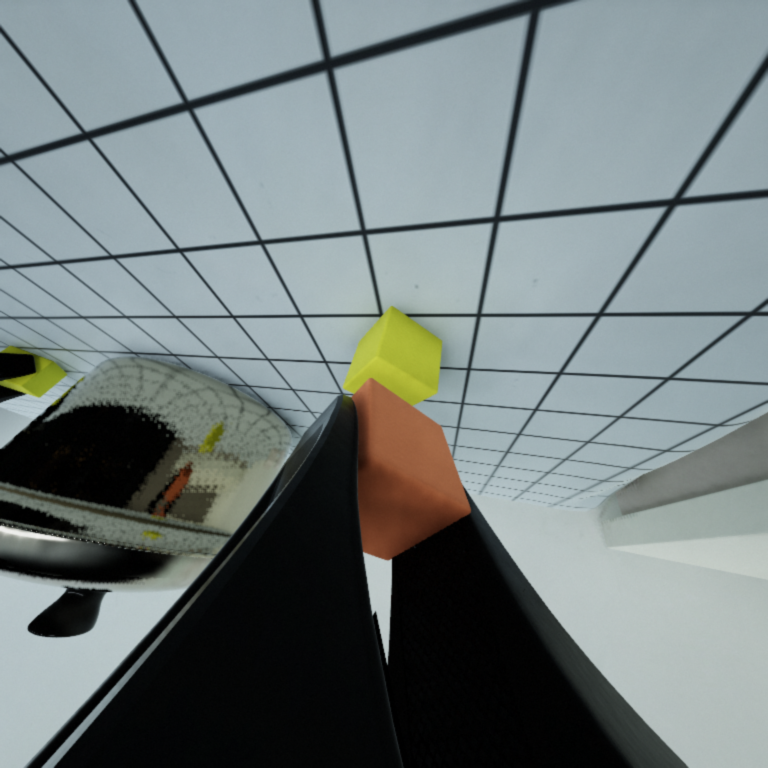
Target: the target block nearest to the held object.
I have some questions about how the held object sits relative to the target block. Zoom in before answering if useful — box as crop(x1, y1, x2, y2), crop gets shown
crop(250, 250, 580, 580)
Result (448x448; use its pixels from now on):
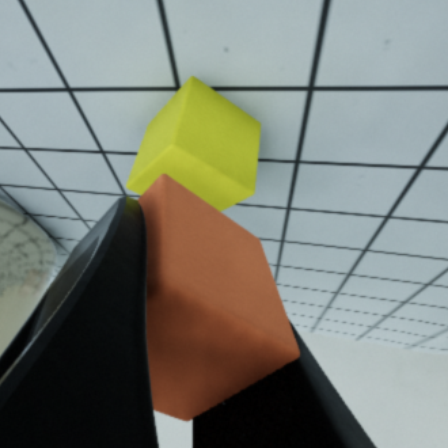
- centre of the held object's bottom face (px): [173, 245]
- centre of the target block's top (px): [186, 191]
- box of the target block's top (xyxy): [123, 145, 256, 225]
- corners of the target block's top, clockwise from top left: [123, 188], [170, 145], [256, 195], [197, 225]
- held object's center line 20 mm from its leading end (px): [175, 307]
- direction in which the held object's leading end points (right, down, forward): [-0.04, -0.53, 0.85]
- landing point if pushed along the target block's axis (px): [191, 170]
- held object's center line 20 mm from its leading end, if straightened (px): [156, 321]
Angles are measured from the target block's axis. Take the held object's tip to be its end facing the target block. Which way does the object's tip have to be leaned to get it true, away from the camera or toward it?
Toward
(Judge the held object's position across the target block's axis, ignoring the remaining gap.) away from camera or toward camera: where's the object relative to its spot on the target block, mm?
toward camera, 13.1 mm
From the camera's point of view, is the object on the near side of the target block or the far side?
The near side.
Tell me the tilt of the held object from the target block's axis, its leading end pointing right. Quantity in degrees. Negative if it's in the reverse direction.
-10
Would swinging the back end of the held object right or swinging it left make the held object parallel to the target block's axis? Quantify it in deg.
10° left
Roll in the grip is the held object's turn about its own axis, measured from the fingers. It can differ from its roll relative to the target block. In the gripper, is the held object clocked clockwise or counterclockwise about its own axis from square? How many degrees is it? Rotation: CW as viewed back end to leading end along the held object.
0°
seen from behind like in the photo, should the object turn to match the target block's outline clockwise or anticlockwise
anticlockwise
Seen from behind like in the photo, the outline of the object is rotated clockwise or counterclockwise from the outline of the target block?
clockwise
